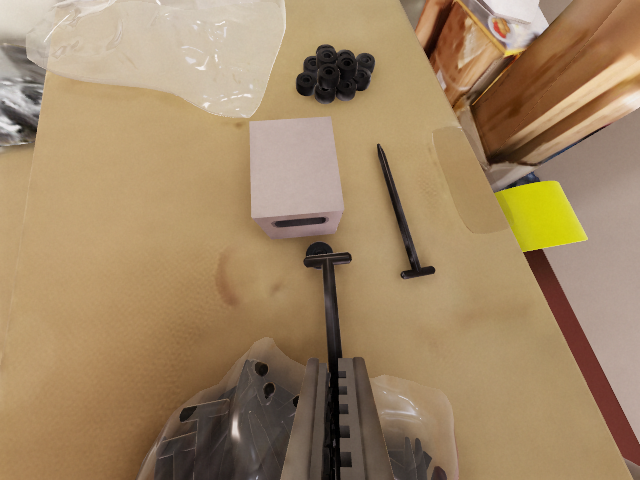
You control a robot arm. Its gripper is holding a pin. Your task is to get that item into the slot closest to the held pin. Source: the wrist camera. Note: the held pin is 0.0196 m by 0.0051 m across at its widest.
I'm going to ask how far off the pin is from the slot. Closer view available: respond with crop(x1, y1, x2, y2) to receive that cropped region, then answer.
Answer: crop(220, 140, 560, 480)
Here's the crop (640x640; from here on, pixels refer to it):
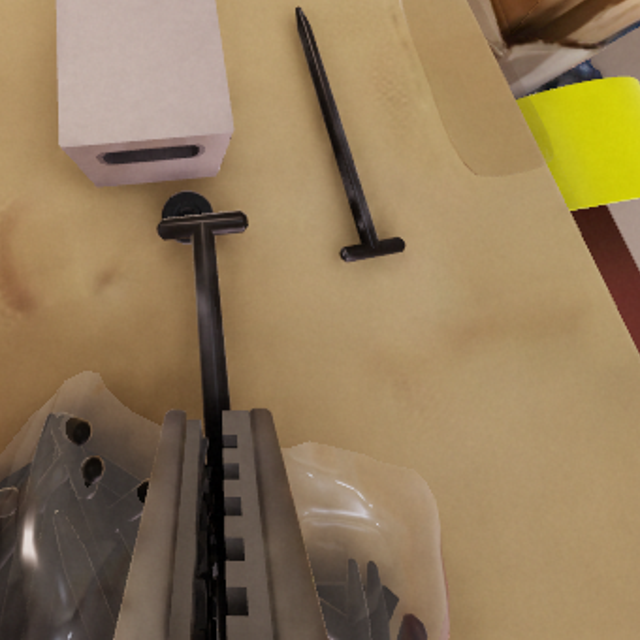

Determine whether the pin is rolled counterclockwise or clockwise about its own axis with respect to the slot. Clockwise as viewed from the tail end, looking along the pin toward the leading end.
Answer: Counterclockwise

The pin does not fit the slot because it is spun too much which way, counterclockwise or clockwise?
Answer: counterclockwise

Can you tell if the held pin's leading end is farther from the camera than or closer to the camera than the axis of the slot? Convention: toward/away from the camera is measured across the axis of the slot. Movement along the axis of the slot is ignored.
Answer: Closer

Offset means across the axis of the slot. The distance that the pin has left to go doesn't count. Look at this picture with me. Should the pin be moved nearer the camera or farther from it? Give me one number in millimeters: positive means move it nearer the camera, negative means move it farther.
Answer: -7 mm

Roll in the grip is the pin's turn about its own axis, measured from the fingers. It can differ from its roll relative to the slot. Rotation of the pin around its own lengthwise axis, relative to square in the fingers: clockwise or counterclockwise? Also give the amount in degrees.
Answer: Counterclockwise, 3°

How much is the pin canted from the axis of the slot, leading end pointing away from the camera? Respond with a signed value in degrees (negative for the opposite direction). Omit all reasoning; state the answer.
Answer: +10

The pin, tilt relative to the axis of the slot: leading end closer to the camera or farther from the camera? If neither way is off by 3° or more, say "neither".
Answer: Farther

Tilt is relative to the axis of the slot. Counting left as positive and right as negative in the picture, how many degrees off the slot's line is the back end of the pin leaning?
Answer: 2°

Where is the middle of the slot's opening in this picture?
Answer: (151, 155)

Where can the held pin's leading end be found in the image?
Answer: (201, 215)

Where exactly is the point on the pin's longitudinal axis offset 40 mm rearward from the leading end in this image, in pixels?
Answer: (218, 431)

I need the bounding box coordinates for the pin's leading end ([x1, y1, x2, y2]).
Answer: [155, 206, 246, 223]

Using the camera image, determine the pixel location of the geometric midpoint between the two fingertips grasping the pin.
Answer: (222, 472)

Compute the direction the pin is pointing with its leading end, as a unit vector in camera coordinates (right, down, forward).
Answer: [-0.06, -0.92, 0.40]

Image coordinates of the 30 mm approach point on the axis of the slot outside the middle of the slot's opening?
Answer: (162, 279)

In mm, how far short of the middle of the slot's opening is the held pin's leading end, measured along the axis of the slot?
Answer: 17 mm

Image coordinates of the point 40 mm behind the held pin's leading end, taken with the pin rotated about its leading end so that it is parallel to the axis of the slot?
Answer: (225, 419)

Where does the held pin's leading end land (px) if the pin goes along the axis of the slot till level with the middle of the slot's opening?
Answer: (192, 141)

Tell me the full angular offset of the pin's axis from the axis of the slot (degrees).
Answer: 10°
